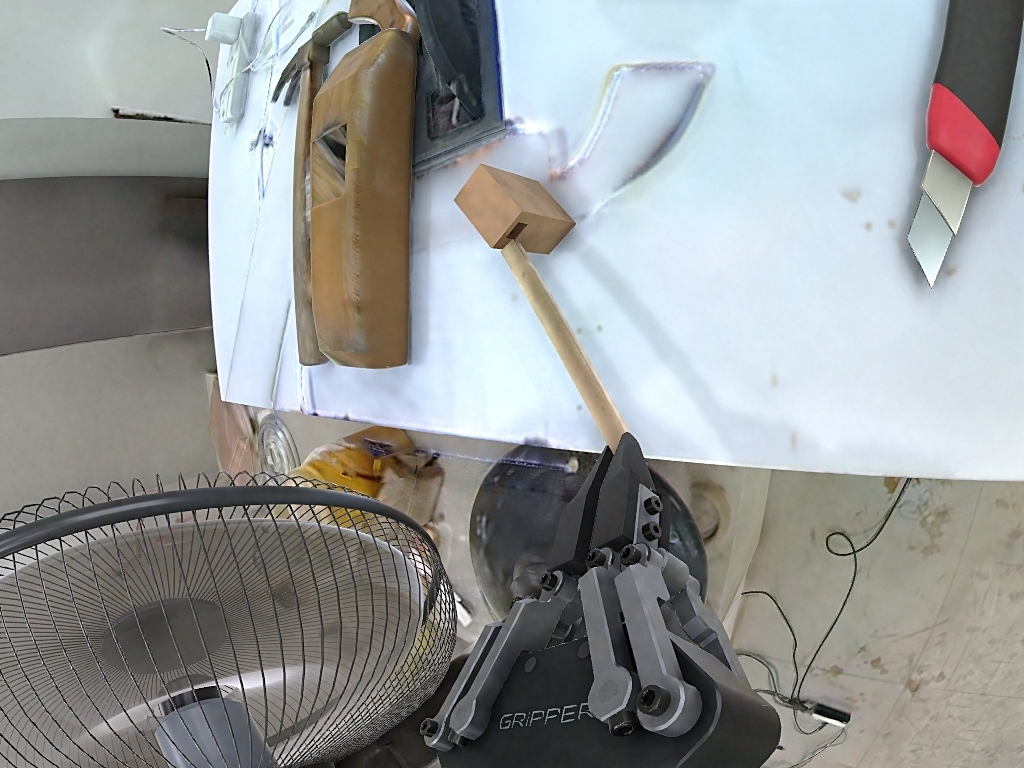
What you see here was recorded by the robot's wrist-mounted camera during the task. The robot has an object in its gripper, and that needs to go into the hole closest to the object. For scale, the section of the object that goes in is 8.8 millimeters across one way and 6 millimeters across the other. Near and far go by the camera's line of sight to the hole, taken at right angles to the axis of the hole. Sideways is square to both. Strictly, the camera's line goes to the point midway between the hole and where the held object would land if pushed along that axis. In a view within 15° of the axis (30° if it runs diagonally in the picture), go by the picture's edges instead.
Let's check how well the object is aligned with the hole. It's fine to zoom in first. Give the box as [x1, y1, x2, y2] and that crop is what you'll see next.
[460, 200, 560, 300]
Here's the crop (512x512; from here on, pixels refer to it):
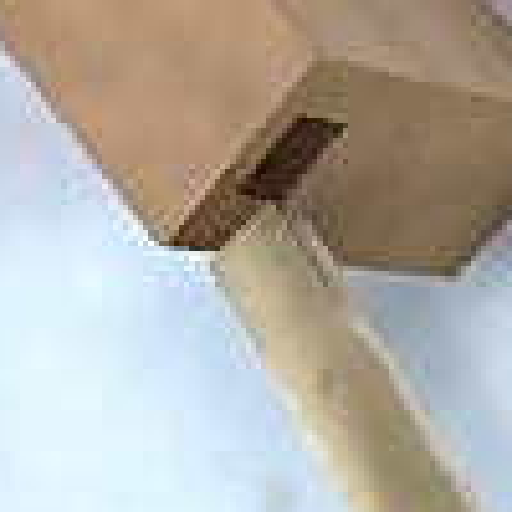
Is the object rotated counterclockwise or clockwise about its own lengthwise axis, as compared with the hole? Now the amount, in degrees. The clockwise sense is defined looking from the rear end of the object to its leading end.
Clockwise, 8°
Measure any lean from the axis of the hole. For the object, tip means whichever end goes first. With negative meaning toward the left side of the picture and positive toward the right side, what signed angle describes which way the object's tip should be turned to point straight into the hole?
-6°
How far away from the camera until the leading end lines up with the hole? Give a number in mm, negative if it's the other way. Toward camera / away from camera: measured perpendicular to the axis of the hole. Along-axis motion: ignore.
-1.4
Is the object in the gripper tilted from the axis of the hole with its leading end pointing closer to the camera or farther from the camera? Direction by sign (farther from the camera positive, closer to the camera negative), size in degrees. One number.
8
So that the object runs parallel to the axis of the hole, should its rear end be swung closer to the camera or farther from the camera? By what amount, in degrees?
Farther, 8°
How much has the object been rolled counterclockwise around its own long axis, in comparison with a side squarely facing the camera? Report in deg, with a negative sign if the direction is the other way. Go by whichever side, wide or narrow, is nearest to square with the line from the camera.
21
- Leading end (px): (256, 240)
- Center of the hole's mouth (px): (290, 159)
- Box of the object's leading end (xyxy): [203, 199, 310, 280]
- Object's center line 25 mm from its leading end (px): (378, 445)
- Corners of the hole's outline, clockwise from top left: (299, 113), (348, 122), (281, 203), (231, 196)
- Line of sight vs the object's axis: 54°
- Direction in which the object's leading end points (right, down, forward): [-0.41, -0.83, 0.37]
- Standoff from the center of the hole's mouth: 3.7 mm
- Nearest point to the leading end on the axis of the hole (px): (313, 186)
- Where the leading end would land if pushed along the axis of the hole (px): (234, 212)
